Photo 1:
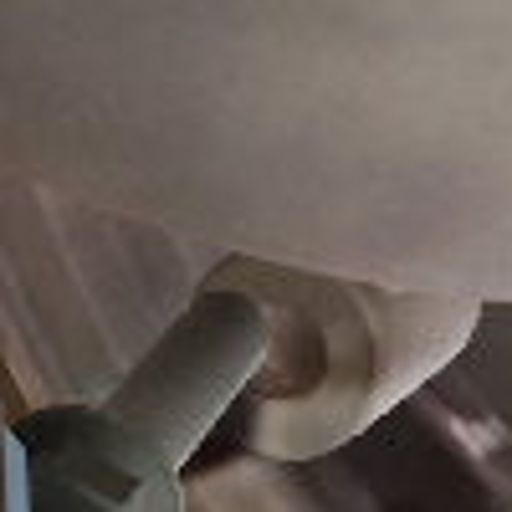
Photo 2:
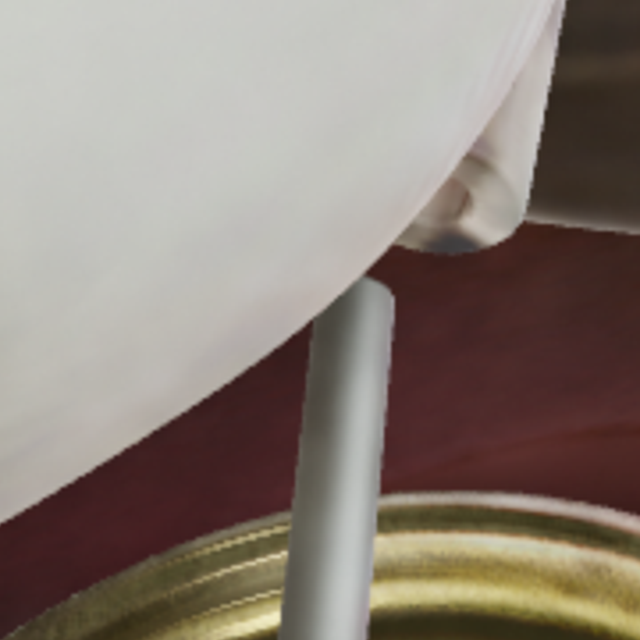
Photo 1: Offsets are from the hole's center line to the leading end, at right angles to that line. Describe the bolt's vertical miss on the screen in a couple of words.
Too far up
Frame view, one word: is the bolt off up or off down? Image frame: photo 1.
up
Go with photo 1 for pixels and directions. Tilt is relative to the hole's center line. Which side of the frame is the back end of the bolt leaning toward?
Right
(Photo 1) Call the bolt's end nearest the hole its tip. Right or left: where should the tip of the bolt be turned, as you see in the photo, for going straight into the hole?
right
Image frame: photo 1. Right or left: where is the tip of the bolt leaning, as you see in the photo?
left
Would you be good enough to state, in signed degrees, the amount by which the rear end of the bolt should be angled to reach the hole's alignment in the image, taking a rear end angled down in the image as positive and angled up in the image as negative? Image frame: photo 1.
-4°
